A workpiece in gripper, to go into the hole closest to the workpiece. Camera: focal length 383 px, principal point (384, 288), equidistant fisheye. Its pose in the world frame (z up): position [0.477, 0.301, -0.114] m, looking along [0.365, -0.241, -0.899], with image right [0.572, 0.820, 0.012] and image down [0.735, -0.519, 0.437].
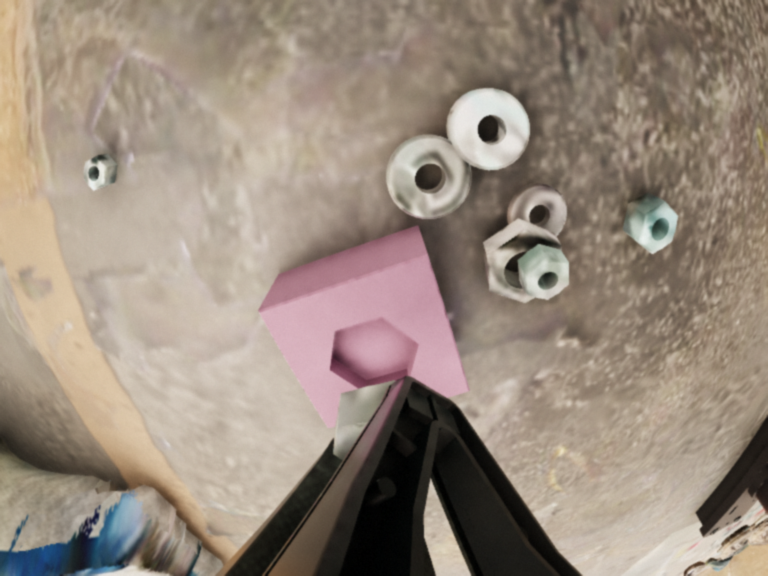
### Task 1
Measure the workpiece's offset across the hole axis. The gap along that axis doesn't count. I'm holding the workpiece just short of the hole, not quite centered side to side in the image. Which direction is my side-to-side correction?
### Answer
Leftward.
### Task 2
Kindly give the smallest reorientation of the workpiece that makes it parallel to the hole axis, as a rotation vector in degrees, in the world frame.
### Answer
[-4, -6, 0]
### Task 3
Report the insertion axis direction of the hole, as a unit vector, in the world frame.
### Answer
[0.00, 0.00, -1.00]
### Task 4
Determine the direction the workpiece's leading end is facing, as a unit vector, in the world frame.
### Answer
[-0.10, 0.06, -0.99]
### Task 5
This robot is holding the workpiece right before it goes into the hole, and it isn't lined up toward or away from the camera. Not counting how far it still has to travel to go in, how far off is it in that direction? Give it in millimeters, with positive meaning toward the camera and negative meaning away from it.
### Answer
+3.1 mm
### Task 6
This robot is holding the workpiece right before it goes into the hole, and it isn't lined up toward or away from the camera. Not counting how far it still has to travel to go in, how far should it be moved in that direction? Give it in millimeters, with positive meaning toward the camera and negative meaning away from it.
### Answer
-3.1 mm
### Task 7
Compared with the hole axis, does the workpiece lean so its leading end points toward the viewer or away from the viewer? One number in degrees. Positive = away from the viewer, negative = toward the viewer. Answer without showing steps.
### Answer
-7
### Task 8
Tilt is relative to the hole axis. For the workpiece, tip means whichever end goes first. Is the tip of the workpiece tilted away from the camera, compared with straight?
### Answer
No
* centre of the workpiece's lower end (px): (383, 412)
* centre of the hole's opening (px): (373, 357)
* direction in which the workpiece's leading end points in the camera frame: [-0.01, -0.54, 0.84]
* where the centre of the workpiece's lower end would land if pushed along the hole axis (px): (382, 348)
